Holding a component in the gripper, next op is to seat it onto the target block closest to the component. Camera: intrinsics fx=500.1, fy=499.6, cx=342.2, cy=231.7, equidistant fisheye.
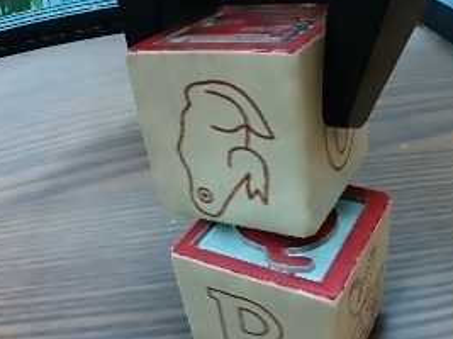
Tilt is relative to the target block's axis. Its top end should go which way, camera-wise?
Toward the camera.

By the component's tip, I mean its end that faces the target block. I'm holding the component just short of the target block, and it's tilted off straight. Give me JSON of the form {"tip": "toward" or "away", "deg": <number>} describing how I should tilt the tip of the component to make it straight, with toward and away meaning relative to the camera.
{"tip": "away", "deg": 2}

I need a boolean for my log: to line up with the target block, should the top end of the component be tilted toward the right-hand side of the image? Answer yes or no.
yes

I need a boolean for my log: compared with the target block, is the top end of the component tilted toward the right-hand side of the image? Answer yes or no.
no

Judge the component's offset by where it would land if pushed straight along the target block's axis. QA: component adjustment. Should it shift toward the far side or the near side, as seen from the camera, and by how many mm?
Near side, 10.9 mm

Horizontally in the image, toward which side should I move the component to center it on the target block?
The right.

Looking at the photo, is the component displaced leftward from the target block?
Yes

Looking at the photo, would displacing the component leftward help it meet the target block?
No
